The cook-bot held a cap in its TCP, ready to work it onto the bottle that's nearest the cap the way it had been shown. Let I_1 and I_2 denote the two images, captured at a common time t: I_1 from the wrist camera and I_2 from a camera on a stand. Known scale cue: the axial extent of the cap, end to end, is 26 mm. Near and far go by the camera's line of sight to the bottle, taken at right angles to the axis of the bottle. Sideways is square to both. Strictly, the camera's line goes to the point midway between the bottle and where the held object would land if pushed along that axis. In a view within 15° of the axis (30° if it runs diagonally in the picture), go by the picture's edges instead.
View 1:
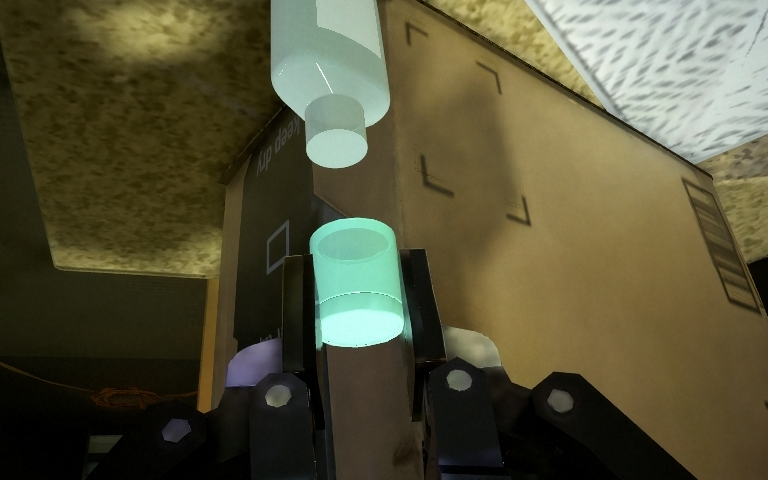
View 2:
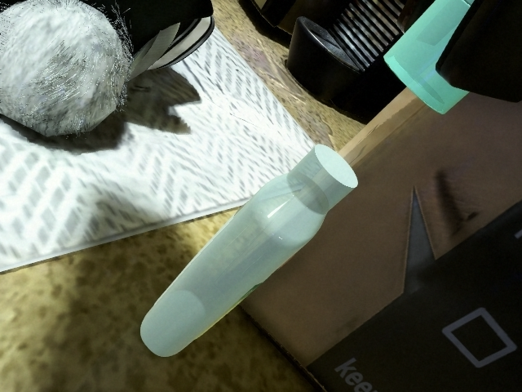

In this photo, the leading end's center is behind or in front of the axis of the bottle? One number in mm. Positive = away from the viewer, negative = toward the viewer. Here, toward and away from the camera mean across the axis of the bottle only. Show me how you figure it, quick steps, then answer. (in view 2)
View 2: leading end at [413, 85], bottle at [336, 165]
View 1: leading end at [352, 240], bottle at [337, 149]
Let g be the gap along the axis, d the offset away from view 2's camera, and s the offset downward in view 2
s ≈ -1.2 mm
In view 2 it looks 29.2 mm out along the axis: 0.94 g + 0.34 d = 29.2
In view 1 it looks 2.3 mm across the axis (right is positive): 0.79 d - 0.62 s = 2.3
Solving: g = 30.4 mm, d = 2.0 mm
=> 2.0
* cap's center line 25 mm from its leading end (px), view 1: [359, 328]
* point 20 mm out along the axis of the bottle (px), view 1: [341, 207]
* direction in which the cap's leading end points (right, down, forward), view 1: [-0.09, -0.85, 0.51]
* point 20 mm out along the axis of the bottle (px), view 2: [386, 117]
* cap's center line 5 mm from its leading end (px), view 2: [428, 70]
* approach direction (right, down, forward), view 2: [-0.59, 0.62, 0.51]
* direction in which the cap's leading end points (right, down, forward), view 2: [-0.59, 0.62, 0.52]
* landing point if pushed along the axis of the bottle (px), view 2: [335, 160]
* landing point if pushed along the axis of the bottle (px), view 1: [345, 149]
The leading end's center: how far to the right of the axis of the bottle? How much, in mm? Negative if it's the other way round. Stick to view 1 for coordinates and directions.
2.3
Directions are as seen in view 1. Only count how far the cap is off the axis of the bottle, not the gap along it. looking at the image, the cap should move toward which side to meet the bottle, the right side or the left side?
the left side
